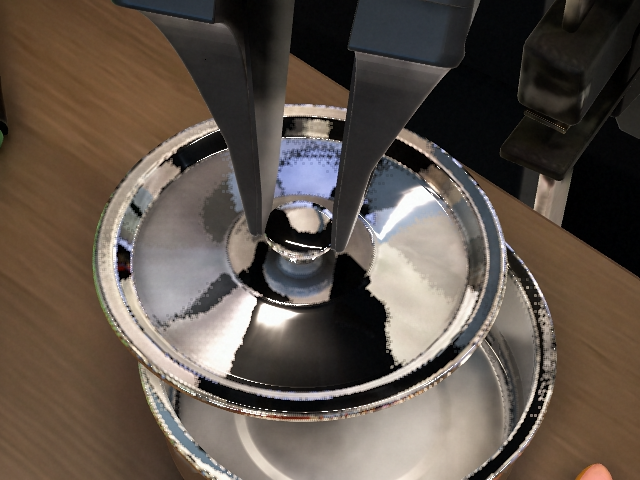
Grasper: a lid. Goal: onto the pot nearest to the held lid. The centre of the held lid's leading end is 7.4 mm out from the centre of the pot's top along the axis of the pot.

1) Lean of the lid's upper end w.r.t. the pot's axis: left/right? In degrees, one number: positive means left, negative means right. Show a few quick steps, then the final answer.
Leading end at (300, 259)
10 mm back along its center line: (301, 232)
If it were straight, that would be at (301, 234)
The difference has a component of 0.4 px left
At about 4.26 px/mm, that's 0.4 / 4.26 = 0.1 mm
Its upper end leans asin(0.1 / 10) = 1° that way, so its leading end points right
=> 1
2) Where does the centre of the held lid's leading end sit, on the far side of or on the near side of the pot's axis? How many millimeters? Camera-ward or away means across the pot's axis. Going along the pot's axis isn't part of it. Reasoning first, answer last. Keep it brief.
Leading end at (300, 259), pot at (347, 340)
Gap along the axis ≈ 7.4 mm
Pushed straight on, it lands at (299, 278)
Its miss has a component of 59.1 px to the far side
Scale that way ≈ 3.42 px/mm
Offset = 59.1 / 3.42 = 17.3 mm
=> 17.3 mm to the far side
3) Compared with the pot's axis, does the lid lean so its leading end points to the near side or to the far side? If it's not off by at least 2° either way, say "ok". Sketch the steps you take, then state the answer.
Leading end at (300, 259)
10 mm back along its center line: (301, 232)
If it were straight, that would be at (301, 234)
The difference has a component of 2.4 px to the far side
At about 3.39 px/mm, that's 2.4 / 3.39 = 0.7 mm
Its upper end leans asin(0.7 / 10) = 4° that way, so its leading end points to the near side
=> Near side
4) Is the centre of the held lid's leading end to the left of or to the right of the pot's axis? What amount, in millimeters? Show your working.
Leading end at (300, 259), pot at (347, 340)
Gap along the axis ≈ 7.4 mm
Pushed straight on, it lands at (299, 278)
Its miss has a component of 51.7 px left
Scale that way ≈ 4.19 px/mm
Offset = 51.7 / 4.19 = 12.3 mm
=> 12.3 mm left
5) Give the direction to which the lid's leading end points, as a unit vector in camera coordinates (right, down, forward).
[-0.03, 0.66, 0.75]
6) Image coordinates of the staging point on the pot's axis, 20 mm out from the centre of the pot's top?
(351, 290)
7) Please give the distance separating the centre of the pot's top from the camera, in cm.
50.9 cm
